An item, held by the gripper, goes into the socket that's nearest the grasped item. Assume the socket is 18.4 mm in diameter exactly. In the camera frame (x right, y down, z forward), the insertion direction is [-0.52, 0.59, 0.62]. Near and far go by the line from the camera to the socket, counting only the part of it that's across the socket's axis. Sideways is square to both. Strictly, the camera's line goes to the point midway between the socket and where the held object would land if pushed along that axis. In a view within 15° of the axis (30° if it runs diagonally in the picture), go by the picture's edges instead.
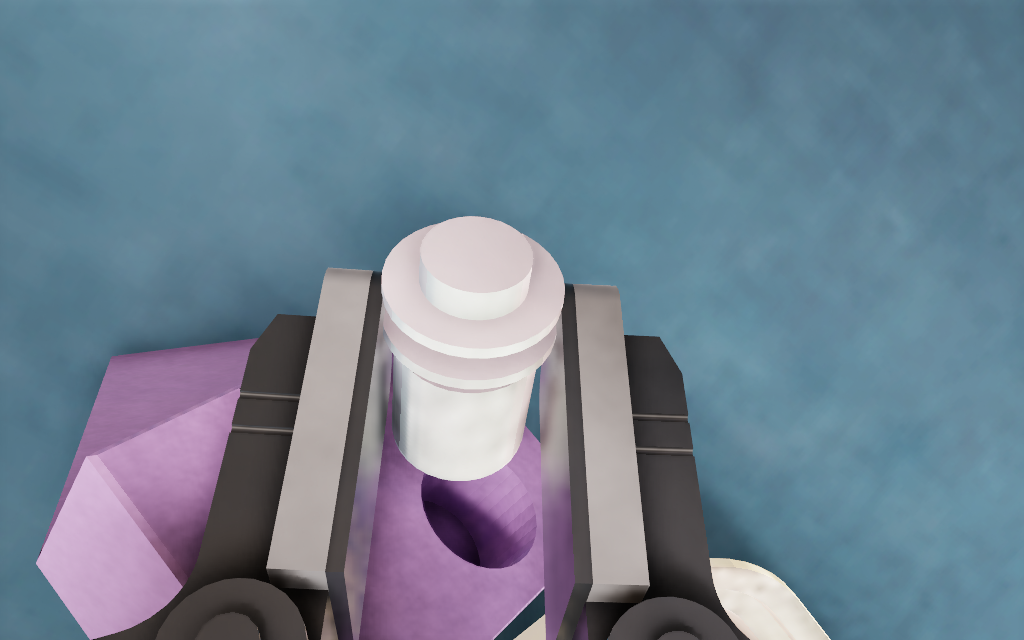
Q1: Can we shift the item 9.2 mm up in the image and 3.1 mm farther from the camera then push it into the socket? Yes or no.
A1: No. That move goes the wrong way. Swing the item's tail end 21° down in the image and 15° farther from the camera, pivoting on its leading end. Shift the item 9.2 mm down in the image and 3.1 mm farther from the camera. Then guide it straight in.

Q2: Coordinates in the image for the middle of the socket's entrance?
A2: (480, 505)

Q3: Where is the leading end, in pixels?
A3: (457, 432)

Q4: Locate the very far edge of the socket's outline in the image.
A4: (512, 471)

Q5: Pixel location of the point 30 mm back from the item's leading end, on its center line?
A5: (476, 263)

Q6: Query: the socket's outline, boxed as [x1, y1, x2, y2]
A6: [421, 448, 536, 568]

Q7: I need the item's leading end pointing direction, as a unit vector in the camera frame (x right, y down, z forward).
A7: [-0.11, 0.69, 0.72]

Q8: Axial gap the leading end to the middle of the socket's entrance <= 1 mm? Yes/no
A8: no

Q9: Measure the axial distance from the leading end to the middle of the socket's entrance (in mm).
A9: 10.0 mm

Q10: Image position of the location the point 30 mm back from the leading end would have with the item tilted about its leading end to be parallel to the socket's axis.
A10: (588, 292)
